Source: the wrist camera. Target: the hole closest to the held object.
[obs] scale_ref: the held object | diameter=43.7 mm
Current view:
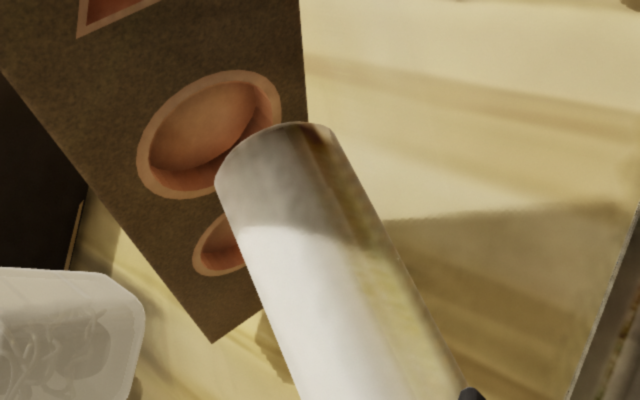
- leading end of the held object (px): (272, 155)
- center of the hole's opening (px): (215, 139)
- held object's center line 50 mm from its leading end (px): (334, 287)
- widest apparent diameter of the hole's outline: 139 px
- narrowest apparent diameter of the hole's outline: 90 px
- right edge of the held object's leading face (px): (323, 128)
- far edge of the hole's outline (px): (242, 169)
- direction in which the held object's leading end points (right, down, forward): [-0.41, -0.84, 0.35]
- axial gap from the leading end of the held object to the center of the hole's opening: 17.4 mm
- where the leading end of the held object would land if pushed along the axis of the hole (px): (245, 124)
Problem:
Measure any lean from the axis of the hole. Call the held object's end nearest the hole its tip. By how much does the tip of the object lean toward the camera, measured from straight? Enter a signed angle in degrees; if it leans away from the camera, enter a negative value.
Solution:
5°
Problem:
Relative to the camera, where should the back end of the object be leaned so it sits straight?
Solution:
Toward the camera
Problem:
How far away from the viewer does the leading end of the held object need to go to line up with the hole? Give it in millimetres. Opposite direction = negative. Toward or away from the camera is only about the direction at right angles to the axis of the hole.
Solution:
-4.0
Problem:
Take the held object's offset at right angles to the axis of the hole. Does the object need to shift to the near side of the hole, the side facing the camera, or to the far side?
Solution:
near
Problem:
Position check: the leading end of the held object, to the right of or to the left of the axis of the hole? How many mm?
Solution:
right, 11.6 mm
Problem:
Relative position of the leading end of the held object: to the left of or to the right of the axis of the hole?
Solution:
right
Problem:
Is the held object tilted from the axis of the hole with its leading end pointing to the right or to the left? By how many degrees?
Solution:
right, 14°
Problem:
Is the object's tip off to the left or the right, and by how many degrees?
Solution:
The right, 14°
